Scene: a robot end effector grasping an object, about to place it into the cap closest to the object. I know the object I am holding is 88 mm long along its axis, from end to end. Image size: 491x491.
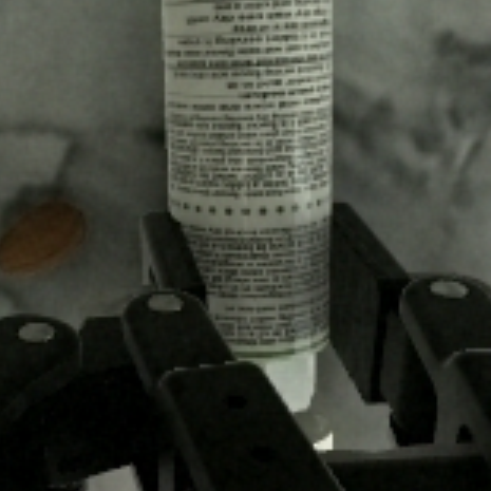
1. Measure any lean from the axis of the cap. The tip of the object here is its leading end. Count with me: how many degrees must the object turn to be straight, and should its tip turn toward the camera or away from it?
7 degrees, toward the camera.
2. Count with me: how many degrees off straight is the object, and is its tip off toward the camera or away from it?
7 degrees, away from the camera.
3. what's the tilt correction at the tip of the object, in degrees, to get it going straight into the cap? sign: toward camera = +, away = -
+7°
